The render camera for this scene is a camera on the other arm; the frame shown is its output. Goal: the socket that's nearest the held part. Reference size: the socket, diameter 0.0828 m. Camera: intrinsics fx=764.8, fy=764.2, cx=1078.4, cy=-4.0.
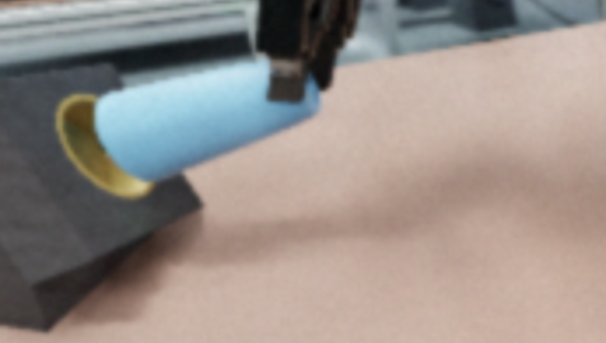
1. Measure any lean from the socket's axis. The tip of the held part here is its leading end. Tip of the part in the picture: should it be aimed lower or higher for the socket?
lower
